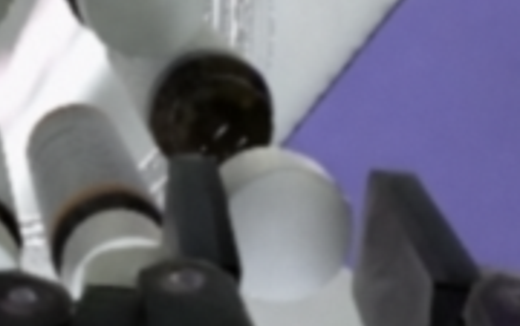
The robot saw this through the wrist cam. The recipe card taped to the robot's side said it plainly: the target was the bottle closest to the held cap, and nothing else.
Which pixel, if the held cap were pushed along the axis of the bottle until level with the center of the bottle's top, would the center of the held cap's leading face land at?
(222, 152)
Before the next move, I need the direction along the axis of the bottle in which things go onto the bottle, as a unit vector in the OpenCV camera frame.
[-0.15, -0.32, 0.94]
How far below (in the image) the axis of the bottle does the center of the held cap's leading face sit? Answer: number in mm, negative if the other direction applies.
+4.0
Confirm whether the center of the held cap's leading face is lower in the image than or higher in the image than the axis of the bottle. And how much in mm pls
Lower, 4.0 mm
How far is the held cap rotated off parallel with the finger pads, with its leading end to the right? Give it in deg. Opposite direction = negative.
-5
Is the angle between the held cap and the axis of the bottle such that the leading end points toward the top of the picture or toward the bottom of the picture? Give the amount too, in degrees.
Down, 6°
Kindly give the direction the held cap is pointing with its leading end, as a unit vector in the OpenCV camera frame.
[-0.10, -0.23, 0.97]
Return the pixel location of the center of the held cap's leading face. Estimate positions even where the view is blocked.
(264, 209)
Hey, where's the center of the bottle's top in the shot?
(224, 131)
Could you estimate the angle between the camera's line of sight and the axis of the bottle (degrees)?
24°
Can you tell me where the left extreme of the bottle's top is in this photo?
(175, 134)
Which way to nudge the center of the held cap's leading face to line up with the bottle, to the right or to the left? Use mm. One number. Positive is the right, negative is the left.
+0.4
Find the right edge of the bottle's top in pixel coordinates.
(273, 129)
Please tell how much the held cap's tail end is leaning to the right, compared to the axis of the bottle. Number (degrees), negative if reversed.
-3
